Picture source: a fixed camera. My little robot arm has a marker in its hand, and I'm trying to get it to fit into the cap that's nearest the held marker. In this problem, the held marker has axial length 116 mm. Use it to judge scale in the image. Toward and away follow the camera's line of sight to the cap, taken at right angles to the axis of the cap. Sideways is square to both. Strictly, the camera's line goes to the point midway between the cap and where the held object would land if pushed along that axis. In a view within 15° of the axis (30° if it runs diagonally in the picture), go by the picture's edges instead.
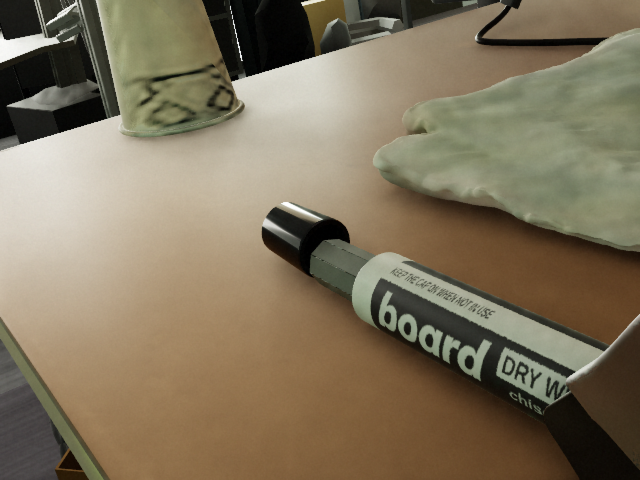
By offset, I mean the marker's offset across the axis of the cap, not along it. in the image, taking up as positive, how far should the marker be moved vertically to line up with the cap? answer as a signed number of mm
+2.5 mm
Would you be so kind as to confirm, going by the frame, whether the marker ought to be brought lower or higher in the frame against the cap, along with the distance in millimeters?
Higher, 2.5 mm
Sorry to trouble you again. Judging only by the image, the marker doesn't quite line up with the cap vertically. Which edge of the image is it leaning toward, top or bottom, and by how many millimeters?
Bottom, 2.5 mm
